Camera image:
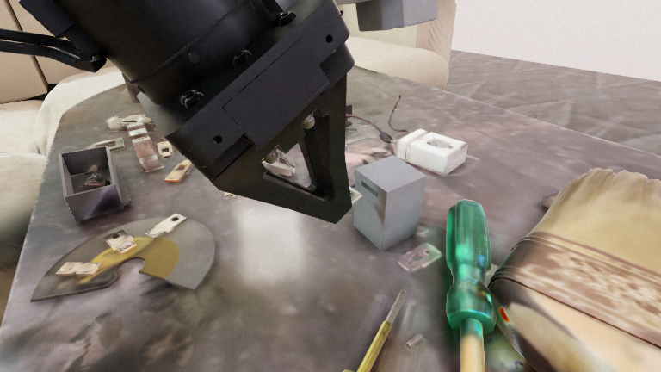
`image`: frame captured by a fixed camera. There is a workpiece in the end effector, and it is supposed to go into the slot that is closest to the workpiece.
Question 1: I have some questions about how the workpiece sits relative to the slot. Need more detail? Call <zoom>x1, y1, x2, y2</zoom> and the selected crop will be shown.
<zoom>310, 140, 410, 240</zoom>
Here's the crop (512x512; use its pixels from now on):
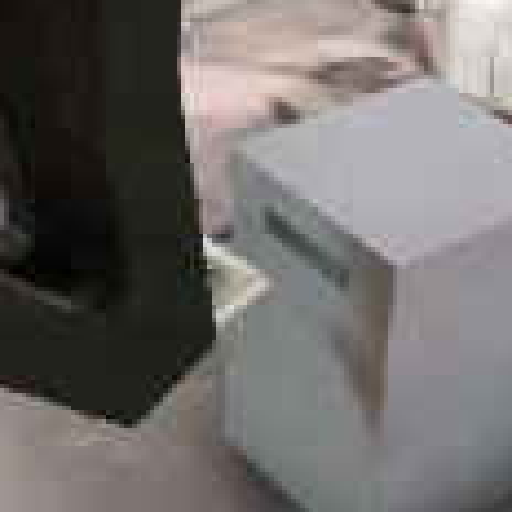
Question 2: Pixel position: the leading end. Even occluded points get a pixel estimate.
(233, 258)
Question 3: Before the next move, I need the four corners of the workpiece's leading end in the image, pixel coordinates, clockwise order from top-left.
(198, 232), (265, 274), (270, 285), (203, 243)
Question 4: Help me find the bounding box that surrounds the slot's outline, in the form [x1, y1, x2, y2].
[267, 210, 343, 288]
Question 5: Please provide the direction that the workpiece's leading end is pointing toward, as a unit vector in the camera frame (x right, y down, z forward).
[0.76, -0.59, 0.26]
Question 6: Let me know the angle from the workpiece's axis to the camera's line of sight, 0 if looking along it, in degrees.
72
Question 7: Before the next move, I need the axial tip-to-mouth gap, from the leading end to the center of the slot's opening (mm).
9.6
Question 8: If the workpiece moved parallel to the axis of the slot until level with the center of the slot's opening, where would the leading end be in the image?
(301, 231)
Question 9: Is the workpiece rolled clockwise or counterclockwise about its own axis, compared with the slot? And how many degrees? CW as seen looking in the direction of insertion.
7° counterclockwise
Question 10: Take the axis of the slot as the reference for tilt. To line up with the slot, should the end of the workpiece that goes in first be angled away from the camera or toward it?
away
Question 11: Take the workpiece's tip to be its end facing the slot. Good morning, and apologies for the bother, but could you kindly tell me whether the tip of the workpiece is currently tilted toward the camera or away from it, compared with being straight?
Toward
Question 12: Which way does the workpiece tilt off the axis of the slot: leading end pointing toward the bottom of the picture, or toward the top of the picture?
up
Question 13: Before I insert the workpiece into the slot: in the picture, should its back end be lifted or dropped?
Lifted
